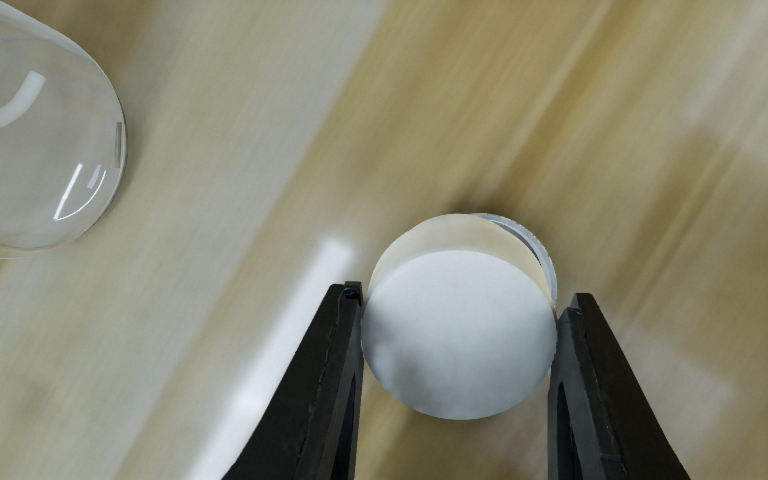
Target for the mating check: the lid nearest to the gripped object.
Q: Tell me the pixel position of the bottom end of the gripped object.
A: (457, 280)

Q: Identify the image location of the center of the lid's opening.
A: (479, 289)

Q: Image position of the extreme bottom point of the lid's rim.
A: (479, 359)

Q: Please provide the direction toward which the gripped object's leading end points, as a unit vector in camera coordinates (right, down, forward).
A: [0.11, -0.37, 0.92]

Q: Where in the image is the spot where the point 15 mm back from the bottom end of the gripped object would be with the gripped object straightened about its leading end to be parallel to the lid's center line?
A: (459, 287)

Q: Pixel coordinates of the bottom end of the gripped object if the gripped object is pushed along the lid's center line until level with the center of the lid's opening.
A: (456, 276)

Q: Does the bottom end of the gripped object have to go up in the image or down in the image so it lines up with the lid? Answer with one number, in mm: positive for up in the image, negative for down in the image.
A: -2.9

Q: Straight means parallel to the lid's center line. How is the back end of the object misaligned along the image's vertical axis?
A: Tilted down

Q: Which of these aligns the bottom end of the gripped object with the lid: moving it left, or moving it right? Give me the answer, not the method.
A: right

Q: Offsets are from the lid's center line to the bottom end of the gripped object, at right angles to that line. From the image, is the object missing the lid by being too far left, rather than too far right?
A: Yes

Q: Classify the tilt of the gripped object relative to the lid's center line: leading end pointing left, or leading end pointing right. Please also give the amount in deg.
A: 1° right
